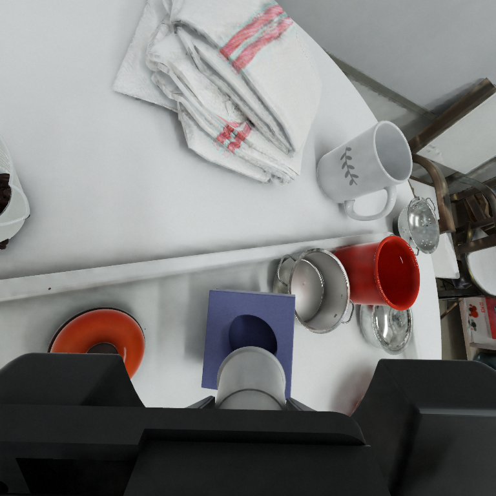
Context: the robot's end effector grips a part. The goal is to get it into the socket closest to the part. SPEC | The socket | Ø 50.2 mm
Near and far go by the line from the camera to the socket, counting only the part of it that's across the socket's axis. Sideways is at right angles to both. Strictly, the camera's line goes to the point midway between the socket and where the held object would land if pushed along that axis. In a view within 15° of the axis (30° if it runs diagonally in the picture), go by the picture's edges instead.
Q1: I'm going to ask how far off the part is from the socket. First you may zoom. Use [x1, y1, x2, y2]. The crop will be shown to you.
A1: [180, 290, 340, 450]
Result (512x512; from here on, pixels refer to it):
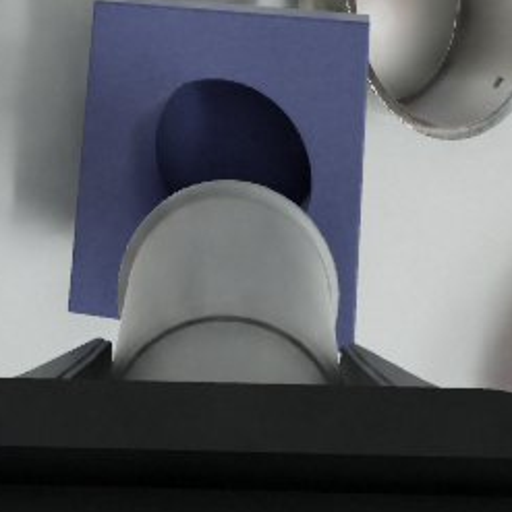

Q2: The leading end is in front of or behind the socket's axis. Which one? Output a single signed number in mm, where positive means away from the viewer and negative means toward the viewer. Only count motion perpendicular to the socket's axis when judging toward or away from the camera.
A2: 7.1

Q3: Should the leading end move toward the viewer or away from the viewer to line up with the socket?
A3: Toward

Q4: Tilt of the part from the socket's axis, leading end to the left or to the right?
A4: Left
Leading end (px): (228, 288)
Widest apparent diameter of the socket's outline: 202 px
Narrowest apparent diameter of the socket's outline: 189 px
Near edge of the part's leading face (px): (281, 192)
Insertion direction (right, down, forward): [0.17, 0.12, 0.98]
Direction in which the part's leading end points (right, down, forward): [0.02, 0.05, 1.00]
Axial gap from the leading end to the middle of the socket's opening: 37.4 mm
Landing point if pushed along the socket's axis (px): (251, 235)
